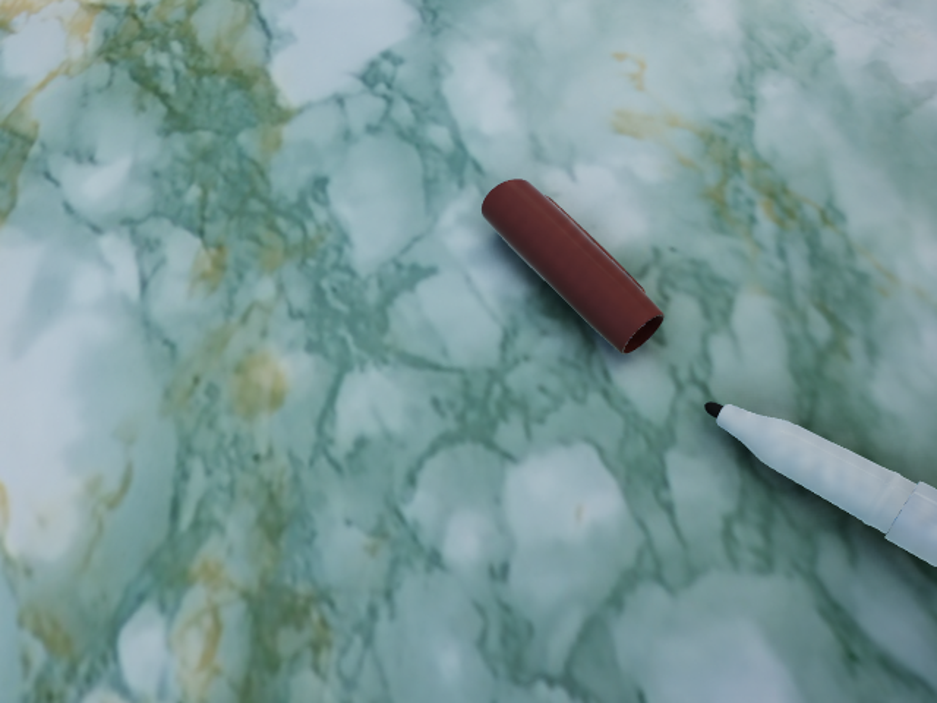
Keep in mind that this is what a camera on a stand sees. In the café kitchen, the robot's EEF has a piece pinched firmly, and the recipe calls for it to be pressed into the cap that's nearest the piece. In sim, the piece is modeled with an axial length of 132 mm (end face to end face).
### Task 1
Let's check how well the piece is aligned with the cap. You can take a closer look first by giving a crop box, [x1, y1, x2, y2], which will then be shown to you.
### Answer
[540, 270, 830, 560]
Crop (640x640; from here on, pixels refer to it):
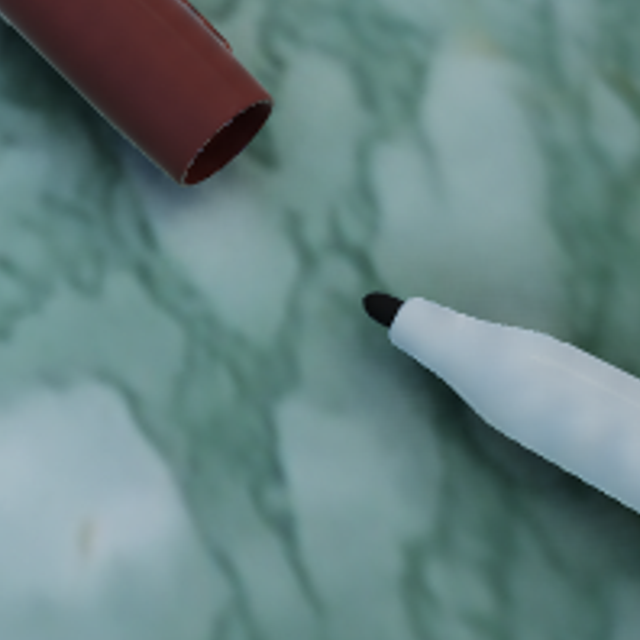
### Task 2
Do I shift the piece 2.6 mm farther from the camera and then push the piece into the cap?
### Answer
No. That move goes the wrong way. Swing the piece's rear end 17 degrees down in the image and 9 degrees farther from the camera, pivoting on its leading end. Shift the piece 2.6 mm closer to the camera. Then push it straight in.
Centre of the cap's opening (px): [227, 143]
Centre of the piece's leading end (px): [363, 297]
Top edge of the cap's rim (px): [269, 103]
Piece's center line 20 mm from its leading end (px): [611, 429]
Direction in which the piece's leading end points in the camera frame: [-0.69, -0.43, 0.57]
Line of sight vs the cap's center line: 75 degrees
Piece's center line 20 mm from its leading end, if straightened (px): [560, 491]
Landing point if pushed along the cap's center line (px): [223, 158]
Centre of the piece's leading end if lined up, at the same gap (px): [371, 284]
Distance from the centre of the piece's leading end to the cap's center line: 2.9 mm
